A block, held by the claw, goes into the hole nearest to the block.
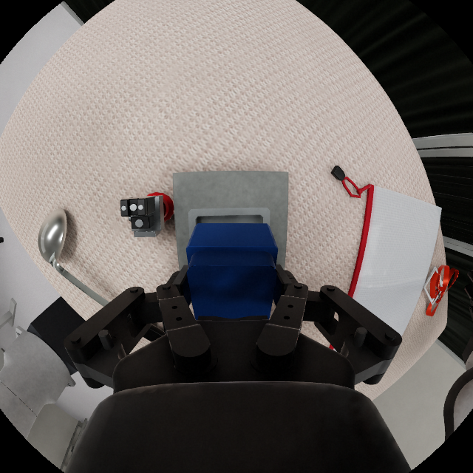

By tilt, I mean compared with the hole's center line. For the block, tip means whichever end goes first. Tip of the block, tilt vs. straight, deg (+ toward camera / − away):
12°
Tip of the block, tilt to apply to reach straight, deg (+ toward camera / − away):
-12°
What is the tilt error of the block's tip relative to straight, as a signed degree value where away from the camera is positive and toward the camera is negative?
-12°
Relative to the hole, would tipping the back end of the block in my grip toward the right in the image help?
Yes
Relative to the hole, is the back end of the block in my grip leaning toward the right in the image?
No
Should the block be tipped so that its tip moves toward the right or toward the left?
Its tip should move toward the left.
